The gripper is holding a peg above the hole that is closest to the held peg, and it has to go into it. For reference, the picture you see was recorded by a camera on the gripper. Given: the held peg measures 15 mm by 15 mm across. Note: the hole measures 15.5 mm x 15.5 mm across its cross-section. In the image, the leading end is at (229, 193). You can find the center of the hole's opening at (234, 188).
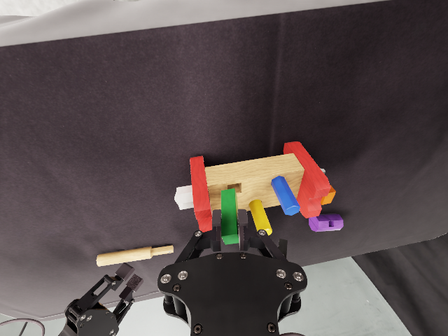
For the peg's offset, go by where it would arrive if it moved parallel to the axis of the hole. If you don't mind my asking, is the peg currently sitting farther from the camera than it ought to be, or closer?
closer
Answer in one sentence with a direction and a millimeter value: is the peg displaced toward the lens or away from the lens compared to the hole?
It is displaced 2.7 mm toward the lens.
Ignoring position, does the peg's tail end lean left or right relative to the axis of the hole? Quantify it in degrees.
left, 9°
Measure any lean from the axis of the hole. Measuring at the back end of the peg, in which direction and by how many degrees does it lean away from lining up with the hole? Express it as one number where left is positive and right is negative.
+9°
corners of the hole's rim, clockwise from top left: (227, 185), (241, 182), (241, 192), (227, 194)
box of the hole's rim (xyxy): [227, 182, 241, 194]
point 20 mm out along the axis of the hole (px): (238, 203)
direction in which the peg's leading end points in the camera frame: [-0.01, -0.67, 0.74]
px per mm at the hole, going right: 0.9
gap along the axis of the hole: 6.4 mm
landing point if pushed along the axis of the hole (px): (228, 188)
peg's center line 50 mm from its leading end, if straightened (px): (239, 235)
